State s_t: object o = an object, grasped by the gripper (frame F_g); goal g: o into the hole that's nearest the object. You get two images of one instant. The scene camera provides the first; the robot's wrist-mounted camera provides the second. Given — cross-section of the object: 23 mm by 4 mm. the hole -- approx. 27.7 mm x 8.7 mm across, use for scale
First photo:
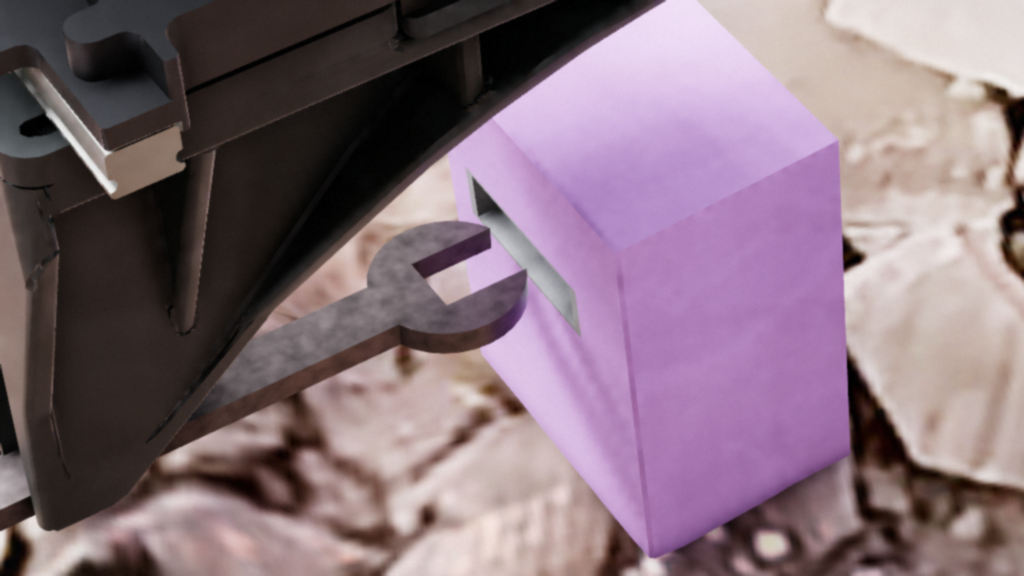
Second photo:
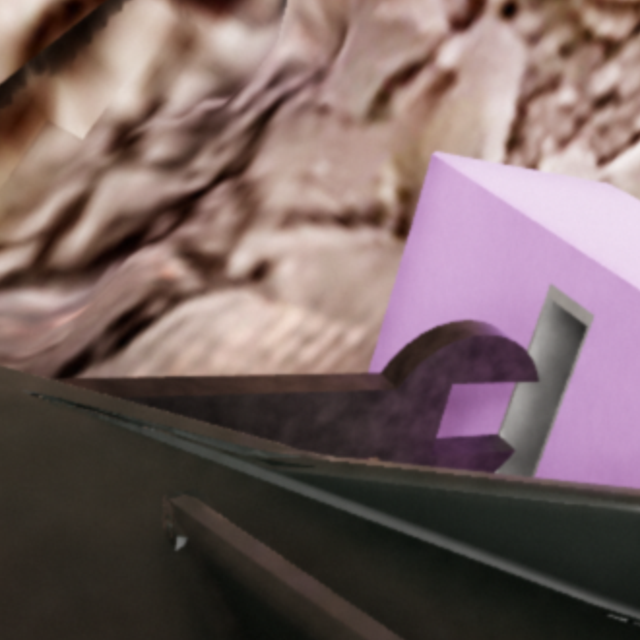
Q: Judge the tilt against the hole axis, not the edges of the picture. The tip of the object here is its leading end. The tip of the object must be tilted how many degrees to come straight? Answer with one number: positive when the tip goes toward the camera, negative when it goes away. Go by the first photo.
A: +4°
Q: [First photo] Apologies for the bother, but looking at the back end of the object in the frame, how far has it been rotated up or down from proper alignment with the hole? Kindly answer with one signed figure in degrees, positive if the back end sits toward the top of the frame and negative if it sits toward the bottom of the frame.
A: +2°
